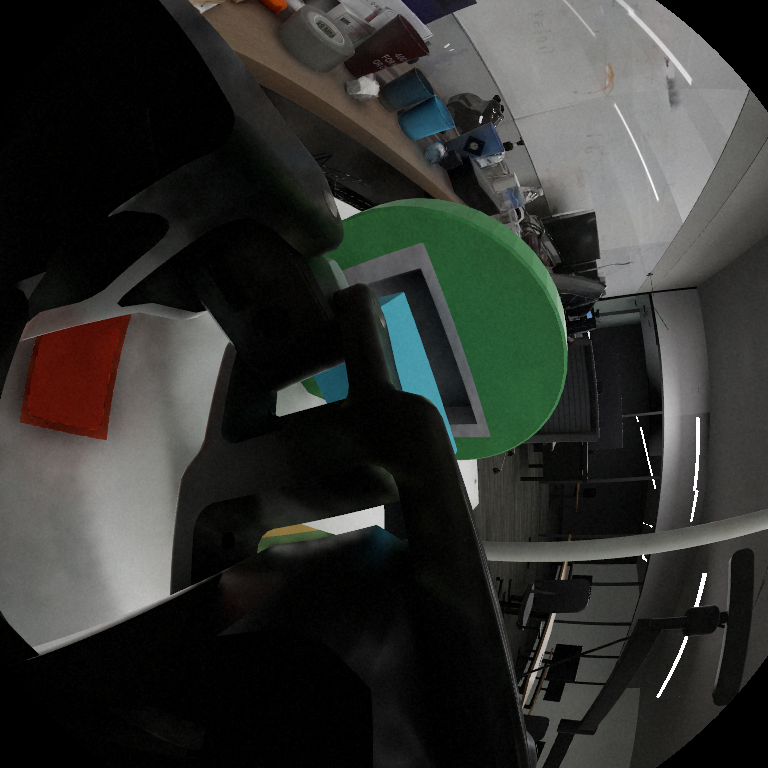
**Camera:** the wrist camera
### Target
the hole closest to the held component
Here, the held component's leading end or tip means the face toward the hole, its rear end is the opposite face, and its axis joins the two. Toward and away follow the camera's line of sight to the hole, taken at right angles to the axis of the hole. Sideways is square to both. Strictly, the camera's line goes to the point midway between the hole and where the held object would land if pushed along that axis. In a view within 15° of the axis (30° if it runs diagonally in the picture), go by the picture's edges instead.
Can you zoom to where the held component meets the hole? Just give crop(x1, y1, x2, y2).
crop(250, 140, 570, 460)
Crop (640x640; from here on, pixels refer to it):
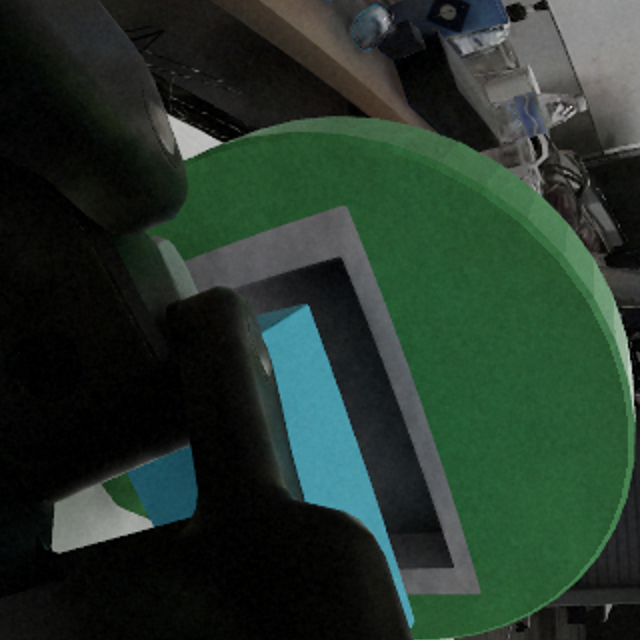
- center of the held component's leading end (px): (296, 482)
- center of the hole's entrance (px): (321, 442)
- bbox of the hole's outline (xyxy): [174, 256, 454, 570]
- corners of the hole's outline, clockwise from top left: (174, 308), (341, 256), (454, 568), (306, 570)
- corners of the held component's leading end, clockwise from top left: (171, 336), (308, 302), (415, 621), (288, 605)
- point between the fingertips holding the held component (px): (269, 513)
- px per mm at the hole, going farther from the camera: 3.8
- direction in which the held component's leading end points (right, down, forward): [0.55, -0.53, 0.64]
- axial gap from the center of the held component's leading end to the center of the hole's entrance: 13.0 mm
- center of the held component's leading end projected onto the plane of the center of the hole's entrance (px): (322, 442)
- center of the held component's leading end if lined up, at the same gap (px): (295, 481)

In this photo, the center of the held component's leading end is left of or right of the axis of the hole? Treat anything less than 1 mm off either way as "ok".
ok

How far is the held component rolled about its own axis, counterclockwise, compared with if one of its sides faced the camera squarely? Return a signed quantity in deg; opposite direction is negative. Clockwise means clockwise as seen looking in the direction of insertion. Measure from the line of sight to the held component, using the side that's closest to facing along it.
-33

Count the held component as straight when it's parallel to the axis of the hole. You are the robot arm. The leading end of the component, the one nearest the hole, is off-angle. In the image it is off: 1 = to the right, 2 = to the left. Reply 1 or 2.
1

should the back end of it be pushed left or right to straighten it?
right
